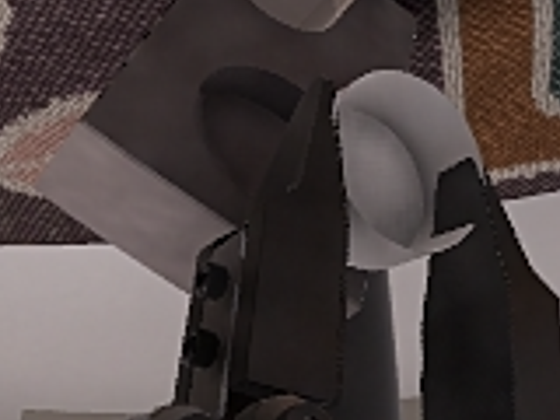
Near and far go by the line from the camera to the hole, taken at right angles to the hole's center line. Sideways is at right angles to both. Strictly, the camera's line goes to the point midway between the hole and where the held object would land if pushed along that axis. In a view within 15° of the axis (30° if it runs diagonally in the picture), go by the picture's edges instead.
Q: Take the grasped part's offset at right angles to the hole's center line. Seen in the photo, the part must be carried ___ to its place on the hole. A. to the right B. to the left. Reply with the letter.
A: B

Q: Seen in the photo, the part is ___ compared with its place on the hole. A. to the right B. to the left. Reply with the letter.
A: A

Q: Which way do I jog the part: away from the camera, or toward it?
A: away

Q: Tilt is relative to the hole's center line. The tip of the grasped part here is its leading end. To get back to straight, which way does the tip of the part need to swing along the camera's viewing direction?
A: Toward the camera

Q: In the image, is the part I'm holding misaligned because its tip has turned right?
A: No
